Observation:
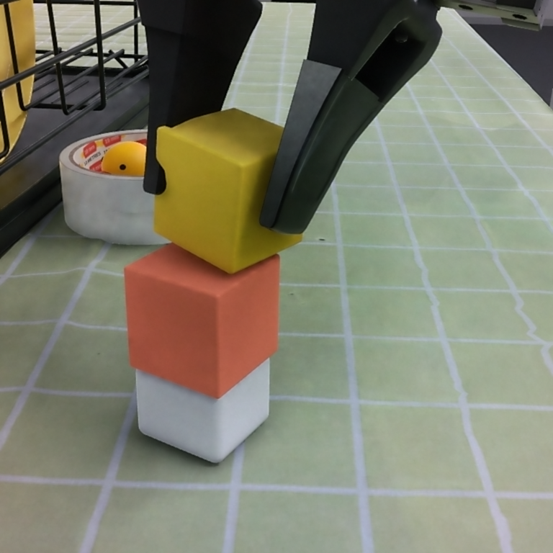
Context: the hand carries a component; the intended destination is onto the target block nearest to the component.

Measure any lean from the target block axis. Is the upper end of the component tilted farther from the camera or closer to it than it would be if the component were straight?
closer
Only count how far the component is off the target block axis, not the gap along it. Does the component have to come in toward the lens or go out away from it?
in
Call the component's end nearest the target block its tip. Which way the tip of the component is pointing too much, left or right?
It points too much to the left.
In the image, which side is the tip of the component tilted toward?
Left
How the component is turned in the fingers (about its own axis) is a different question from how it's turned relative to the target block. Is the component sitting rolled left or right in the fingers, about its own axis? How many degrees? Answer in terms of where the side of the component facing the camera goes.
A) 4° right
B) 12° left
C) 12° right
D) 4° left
B
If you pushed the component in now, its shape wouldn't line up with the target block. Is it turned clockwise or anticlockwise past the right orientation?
It's turned clockwise past it.
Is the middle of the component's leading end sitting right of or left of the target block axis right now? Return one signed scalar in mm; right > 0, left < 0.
7.8
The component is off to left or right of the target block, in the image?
Right
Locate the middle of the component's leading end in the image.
[228, 237]
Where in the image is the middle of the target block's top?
[203, 259]
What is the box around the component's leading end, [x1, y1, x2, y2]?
[151, 204, 303, 276]
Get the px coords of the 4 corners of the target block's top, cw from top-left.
[121, 266], [191, 229], [282, 252], [217, 295]
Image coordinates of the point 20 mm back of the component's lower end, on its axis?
[233, 179]
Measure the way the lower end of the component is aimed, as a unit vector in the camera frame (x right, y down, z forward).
[-0.11, 0.86, 0.50]
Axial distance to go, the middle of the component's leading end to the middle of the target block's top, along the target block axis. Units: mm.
3.2 mm
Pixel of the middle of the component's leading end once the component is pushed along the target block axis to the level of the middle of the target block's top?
[228, 246]
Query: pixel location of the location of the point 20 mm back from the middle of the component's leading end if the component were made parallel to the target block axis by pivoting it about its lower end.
[227, 177]
